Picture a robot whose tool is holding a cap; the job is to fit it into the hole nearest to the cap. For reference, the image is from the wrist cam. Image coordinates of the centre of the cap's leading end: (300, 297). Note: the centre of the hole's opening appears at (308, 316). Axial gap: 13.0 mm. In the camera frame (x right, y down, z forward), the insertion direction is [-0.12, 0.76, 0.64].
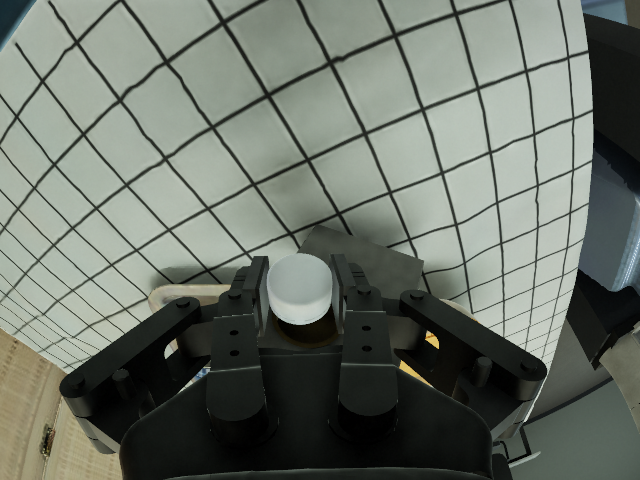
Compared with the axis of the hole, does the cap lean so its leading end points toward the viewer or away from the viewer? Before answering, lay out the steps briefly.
If it were straight, the cap would be seen about 39° from end-on
It's seen about 33° from end-on
Its rear end leans 39 - 33 = 6° toward the viewer, so its leading end points away from the viewer
So: Away
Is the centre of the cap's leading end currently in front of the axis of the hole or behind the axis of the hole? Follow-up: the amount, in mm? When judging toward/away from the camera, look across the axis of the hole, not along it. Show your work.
Leading end at (300, 297), hole at (308, 316)
Gap along the axis ≈ 13.0 mm
Pushed straight in, it lands at (298, 313)
Its miss has a component of 2.0 px away from the viewer
Scale that way ≈ 1.54 px/mm
Offset = 2.0 / 1.54 = 1.3 mm
So: Behind, 1.3 mm
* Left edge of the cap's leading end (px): (269, 294)
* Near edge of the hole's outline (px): (305, 343)
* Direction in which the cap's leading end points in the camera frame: [-0.03, 0.69, 0.73]
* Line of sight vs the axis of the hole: 36 deg
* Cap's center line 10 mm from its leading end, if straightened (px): (301, 284)
